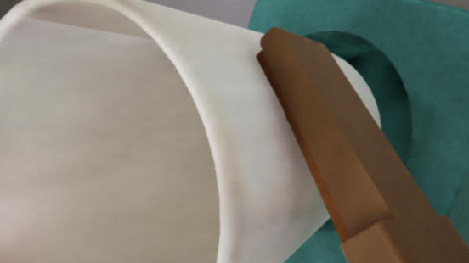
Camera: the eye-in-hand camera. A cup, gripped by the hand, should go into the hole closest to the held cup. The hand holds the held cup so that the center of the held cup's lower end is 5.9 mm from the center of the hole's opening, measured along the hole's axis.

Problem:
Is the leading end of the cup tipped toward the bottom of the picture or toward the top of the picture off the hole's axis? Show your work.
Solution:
Leading end at (306, 128)
50 mm back along its center line: (183, 158)
If it were straight, that would be at (160, 112)
The difference has a component of 42.9 px toward the bottom of the picture
At about 5.07 px/mm, that's 42.9 / 5.07 = 8.5 mm
Its tail end leans asin(8.5 / 50) = 10° that way, so its leading end points toward the top of the picture
=> up
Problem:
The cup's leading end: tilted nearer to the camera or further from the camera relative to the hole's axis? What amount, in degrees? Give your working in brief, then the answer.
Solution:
Leading end at (306, 128)
50 mm back along its center line: (183, 158)
If it were straight, that would be at (160, 112)
The difference has a component of 23.5 px nearer to the camera
At about 3.32 px/mm, that's 23.5 / 3.32 = 7.1 mm
Its tail end leans asin(7.1 / 50) = 8° that way, so its leading end points further from the camera
=> 8 degrees further
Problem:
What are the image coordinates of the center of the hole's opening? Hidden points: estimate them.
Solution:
(318, 129)
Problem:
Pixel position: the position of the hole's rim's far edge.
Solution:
(245, 121)
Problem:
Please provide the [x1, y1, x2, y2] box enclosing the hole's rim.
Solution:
[244, 30, 411, 231]
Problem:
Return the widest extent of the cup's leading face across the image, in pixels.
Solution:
161
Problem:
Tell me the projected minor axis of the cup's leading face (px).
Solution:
140
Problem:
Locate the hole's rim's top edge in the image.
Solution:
(329, 30)
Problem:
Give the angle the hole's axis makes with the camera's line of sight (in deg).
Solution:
35
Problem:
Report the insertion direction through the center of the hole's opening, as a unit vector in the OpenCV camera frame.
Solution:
[0.61, 0.09, 0.78]
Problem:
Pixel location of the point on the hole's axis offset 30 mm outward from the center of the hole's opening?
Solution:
(247, 121)
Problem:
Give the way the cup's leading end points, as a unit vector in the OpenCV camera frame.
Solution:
[0.51, -0.09, 0.86]
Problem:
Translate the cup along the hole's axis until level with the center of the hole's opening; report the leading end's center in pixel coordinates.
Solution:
(318, 129)
